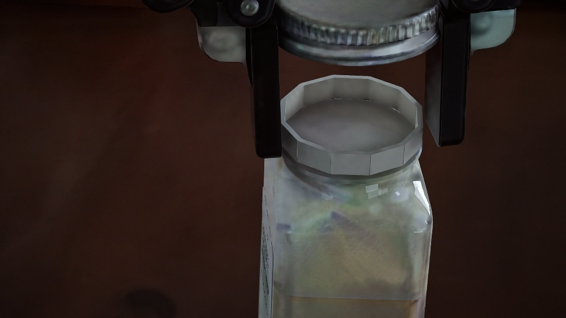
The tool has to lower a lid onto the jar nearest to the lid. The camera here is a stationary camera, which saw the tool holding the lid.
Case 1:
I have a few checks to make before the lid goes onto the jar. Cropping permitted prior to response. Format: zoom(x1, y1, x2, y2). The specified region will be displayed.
zoom(200, 0, 480, 280)
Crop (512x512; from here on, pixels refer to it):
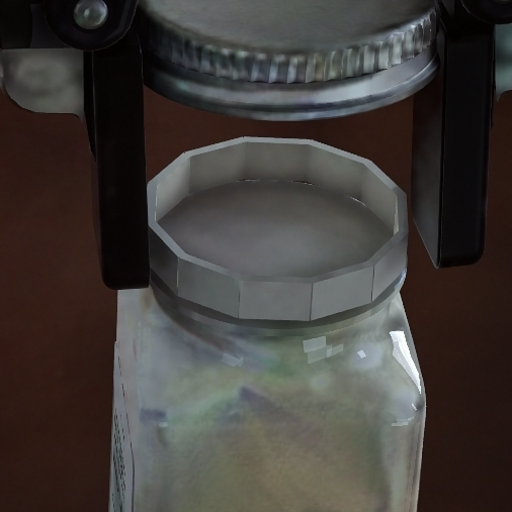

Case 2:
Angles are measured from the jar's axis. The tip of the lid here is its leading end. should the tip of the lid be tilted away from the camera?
yes

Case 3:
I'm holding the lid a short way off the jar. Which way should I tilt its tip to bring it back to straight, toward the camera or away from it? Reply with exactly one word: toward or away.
away

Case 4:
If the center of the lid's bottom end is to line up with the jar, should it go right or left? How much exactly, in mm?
0 mm

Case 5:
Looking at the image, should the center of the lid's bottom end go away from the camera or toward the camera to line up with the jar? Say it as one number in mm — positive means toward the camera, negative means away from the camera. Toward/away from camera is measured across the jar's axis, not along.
0

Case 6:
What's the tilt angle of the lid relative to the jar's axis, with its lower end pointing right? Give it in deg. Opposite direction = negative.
1
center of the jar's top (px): x=276, y=207
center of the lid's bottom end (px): x=283, y=52
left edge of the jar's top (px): x=143, y=200
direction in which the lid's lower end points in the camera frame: [0.00, 0.87, 0.50]
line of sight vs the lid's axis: 64°
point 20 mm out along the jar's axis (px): x=283, y=87
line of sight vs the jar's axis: 57°
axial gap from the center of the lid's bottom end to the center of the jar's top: 26 mm
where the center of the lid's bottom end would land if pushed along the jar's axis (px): x=274, y=207
